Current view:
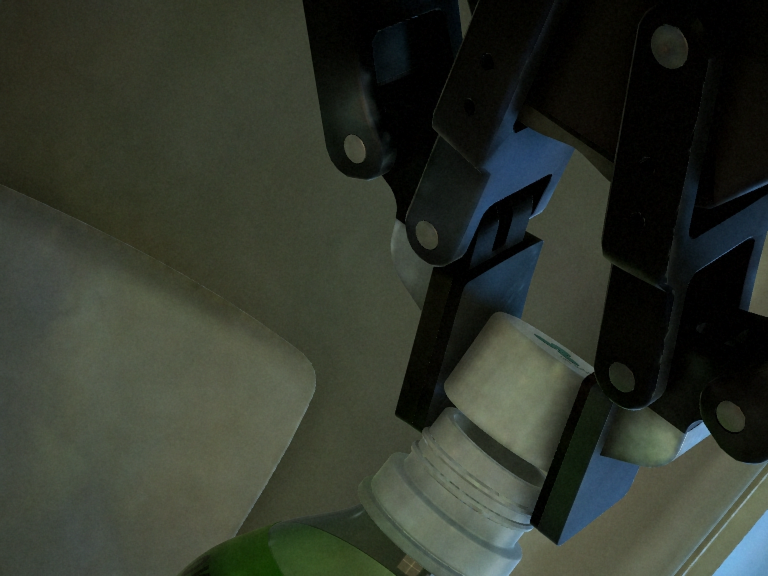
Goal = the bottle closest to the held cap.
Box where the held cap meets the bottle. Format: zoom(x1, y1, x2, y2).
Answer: zoom(370, 270, 630, 530)
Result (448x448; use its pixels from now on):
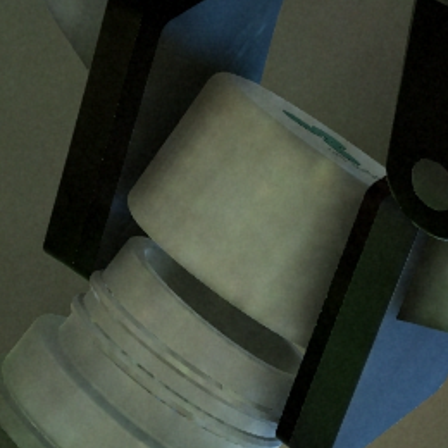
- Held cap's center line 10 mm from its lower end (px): (296, 206)
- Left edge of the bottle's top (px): (130, 235)
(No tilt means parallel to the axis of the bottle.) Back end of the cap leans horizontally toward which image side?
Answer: Left
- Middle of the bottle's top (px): (225, 309)
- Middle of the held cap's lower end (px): (241, 284)
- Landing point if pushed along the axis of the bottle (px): (220, 311)
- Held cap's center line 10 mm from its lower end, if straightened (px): (300, 209)
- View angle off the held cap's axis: 81°
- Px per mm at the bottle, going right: 9.6
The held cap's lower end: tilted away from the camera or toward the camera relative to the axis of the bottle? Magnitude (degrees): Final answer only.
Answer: Toward, 1°
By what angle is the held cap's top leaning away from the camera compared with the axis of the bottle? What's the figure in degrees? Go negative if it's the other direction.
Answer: 1
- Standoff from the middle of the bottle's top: 3.6 mm
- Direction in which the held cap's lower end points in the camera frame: [-0.56, 0.82, 0.13]
